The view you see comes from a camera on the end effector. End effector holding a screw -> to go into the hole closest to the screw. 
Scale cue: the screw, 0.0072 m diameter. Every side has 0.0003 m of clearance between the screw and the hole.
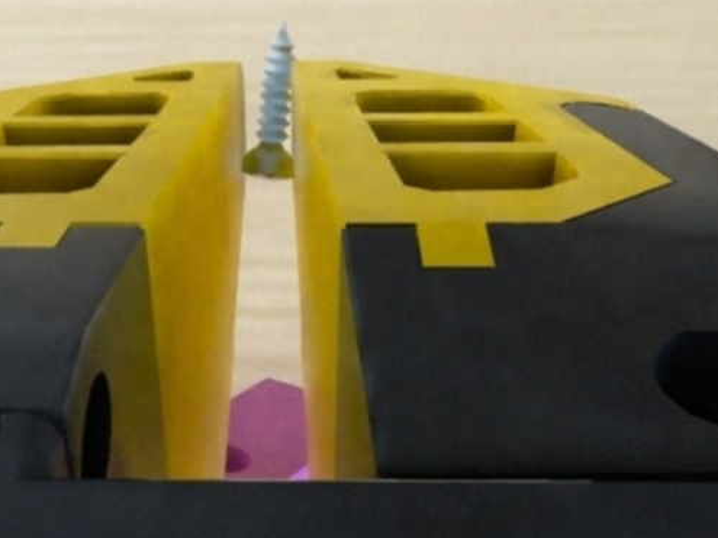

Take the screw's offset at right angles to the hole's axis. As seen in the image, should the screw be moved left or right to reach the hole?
Left
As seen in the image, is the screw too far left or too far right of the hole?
Too far right
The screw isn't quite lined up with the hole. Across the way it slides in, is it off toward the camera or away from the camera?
toward
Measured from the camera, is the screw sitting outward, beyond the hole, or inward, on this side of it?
Inward
